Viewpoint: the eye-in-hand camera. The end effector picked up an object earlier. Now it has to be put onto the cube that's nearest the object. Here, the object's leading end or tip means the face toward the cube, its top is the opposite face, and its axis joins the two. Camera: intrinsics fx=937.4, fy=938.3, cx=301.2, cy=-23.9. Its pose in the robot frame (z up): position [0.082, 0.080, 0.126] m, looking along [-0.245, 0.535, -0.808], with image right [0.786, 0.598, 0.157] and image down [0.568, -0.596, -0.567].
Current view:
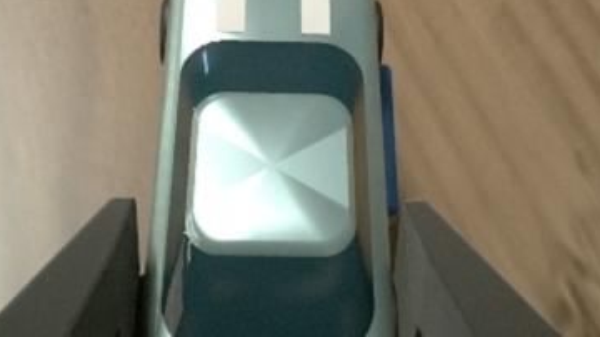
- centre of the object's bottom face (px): (268, 180)
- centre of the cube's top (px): (315, 127)
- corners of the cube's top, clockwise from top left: (234, 47), (393, 60), (403, 214), (226, 204)
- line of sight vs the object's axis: 23.0 degrees
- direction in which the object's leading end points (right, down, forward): [-0.06, 0.58, 0.82]
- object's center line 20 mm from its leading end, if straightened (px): (289, 117)
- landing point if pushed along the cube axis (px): (265, 190)

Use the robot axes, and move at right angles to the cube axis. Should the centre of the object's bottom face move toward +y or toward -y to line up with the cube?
+y

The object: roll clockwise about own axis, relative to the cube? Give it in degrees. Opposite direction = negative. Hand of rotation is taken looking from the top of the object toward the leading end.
-0.2

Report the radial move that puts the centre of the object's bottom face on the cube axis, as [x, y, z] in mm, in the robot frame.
[-0.4, 12.9, 0.0]

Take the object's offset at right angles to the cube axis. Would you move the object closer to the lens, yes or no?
No

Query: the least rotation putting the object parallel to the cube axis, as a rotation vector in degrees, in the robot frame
[-3, 5, 0]

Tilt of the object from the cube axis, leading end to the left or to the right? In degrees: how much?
right, 5.6 degrees

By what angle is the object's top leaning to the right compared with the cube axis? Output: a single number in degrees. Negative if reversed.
-5.6
